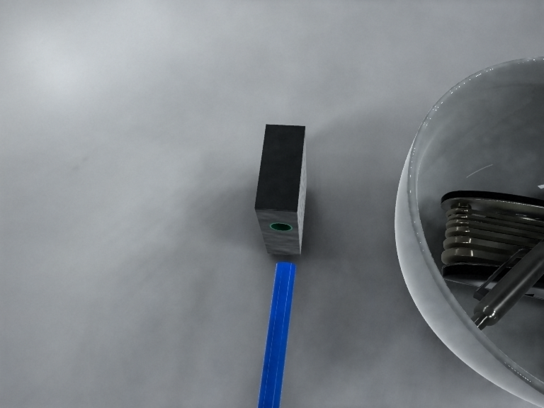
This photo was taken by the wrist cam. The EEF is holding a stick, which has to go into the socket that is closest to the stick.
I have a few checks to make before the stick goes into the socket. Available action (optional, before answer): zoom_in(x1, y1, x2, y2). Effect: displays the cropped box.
zoom_in(210, 170, 390, 350)
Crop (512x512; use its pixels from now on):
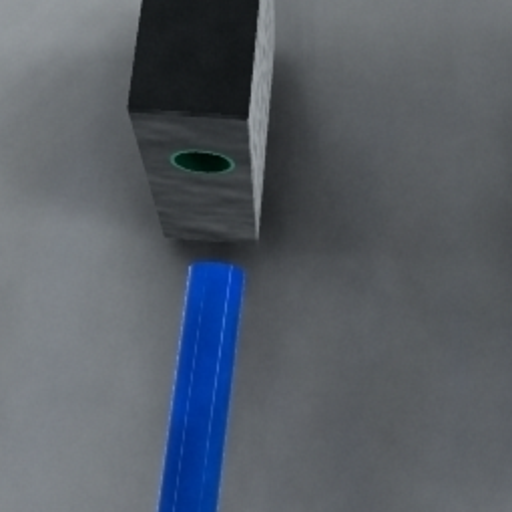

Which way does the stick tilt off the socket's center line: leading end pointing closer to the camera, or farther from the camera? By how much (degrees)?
0°
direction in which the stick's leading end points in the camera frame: [0.13, -0.91, 0.40]
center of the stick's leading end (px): (217, 270)

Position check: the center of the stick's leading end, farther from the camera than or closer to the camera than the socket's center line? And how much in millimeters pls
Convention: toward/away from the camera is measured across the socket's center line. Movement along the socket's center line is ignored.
closer, 11.6 mm

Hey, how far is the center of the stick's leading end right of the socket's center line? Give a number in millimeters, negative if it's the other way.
4.0
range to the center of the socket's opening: 19.9 cm

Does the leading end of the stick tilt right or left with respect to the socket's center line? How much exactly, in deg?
right, 1°
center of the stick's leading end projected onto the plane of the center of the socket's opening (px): (230, 137)
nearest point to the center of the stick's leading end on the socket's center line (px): (188, 288)
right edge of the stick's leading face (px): (245, 273)
